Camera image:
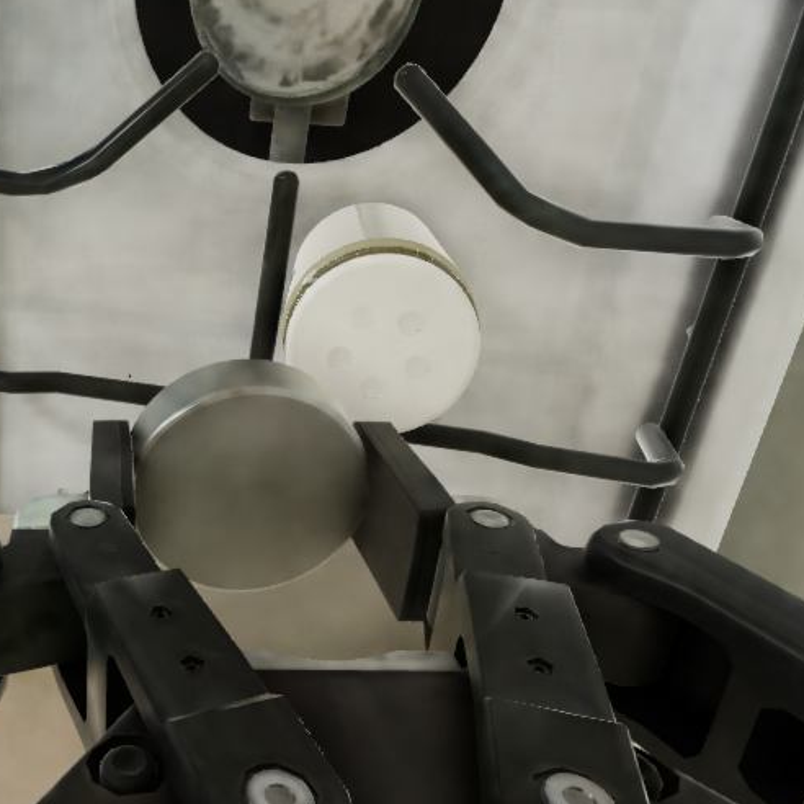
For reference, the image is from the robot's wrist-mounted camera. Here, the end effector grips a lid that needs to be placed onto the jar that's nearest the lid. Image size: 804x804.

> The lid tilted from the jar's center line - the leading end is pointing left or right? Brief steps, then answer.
Leading end at (237, 462)
10 mm back along its center line: (245, 489)
If it were straight, that would be at (232, 482)
The difference has a component of 13.6 px right
At about 5.45 px/mm, that's 13.6 / 5.45 = 2.5 mm
Its tail end leans asin(2.5 / 10) = 14° that way, so its leading end points left
So: Left
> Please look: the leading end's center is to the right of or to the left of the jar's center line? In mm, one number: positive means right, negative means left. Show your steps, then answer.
Leading end at (237, 462), jar at (379, 350)
Gap along the axis ≈ 29.7 mm
Pushed straight on, it lands at (250, 413)
Its miss has a component of 125.5 px left
Scale that way ≈ 4.7 px/mm
Offset = 125.5 / 4.7 = 26.7 mm
So: -26.7
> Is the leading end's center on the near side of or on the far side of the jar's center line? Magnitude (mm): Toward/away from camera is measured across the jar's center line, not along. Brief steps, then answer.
Leading end at (237, 462), jar at (379, 350)
Gap along the axis ≈ 29.7 mm
Pushed straight on, it lands at (250, 413)
Its miss has a component of 67.3 px to the far side
Scale that way ≈ 4.35 px/mm
Offset = 67.3 / 4.35 = 15.5 mm
So: Far side, 15.5 mm
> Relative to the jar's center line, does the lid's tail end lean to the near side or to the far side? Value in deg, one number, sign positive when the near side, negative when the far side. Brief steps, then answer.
Leading end at (237, 462)
10 mm back along its center line: (245, 489)
If it were straight, that would be at (232, 482)
The difference has a component of 6.5 px to the far side
At about 4.9 px/mm, that's 6.5 / 4.9 = 1.3 mm
Its tail end leans asin(1.3 / 10) = 7° that way, so its leading end points to the near side
So: -7
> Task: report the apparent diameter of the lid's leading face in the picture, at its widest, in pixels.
230 px
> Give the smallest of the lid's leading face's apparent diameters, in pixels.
193 px
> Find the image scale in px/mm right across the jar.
5.0
